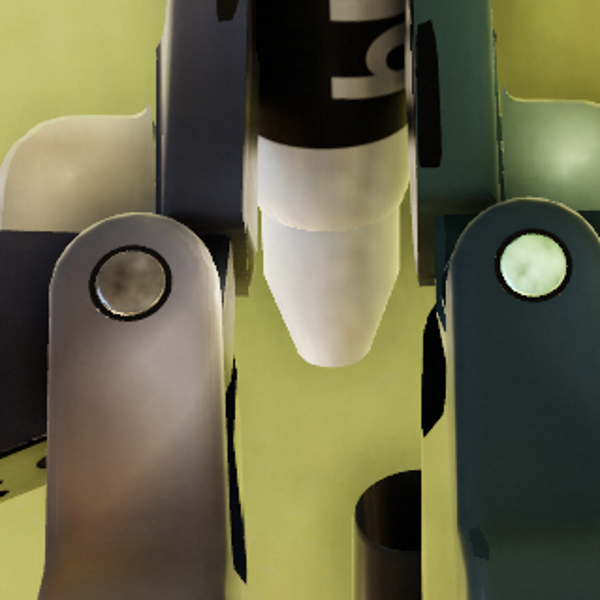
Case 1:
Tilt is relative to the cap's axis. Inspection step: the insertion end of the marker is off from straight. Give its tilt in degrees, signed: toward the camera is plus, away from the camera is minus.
-3.7°

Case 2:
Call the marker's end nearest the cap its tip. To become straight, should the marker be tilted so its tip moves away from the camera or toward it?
It should be tilted so its tip moves toward the camera.

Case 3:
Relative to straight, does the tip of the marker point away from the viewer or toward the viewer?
away

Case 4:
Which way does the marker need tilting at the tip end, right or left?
Right

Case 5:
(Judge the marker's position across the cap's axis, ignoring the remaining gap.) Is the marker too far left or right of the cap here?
left
